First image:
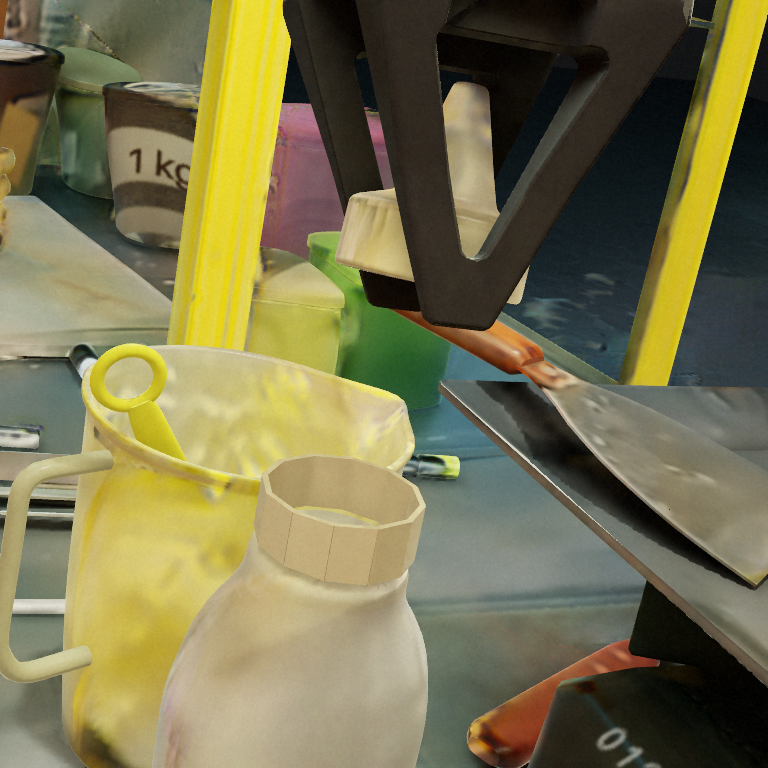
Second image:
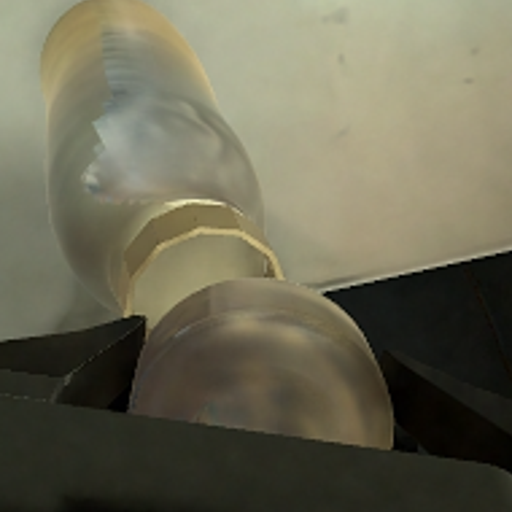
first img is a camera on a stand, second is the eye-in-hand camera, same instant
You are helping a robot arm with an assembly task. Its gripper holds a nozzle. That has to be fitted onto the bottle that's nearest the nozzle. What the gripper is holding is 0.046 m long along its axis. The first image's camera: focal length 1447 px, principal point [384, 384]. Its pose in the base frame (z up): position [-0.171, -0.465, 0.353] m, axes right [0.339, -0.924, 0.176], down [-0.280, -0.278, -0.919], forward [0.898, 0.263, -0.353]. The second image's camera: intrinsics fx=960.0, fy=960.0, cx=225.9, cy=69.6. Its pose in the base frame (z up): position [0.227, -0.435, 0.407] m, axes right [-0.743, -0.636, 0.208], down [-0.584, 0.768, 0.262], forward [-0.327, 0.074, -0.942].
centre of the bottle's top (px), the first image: [344, 489]
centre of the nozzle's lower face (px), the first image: [426, 287]
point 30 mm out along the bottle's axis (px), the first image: [365, 372]
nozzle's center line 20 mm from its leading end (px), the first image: [444, 199]
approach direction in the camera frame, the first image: [-0.18, 0.92, 0.35]
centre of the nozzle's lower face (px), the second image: [256, 386]
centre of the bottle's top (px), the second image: [207, 303]
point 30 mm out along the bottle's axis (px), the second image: [235, 375]
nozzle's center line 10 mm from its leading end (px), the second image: [255, 413]
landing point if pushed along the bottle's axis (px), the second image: [204, 260]
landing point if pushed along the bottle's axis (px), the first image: [387, 488]
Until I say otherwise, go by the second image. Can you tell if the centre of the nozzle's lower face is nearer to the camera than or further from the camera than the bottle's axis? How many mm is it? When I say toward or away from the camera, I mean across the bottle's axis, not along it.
10.9 mm nearer
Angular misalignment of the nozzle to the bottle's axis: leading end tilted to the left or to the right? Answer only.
right
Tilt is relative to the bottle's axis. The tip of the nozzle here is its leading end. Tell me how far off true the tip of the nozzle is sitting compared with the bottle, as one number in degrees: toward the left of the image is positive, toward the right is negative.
-12°
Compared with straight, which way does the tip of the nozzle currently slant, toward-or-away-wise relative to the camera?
Away from the camera
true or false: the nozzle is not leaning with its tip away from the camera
false
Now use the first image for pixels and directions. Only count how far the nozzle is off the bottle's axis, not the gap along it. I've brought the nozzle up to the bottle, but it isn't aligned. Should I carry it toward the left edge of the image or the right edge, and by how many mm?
The left edge, 9.9 mm
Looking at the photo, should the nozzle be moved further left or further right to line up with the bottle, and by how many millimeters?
Further left, 9.9 mm
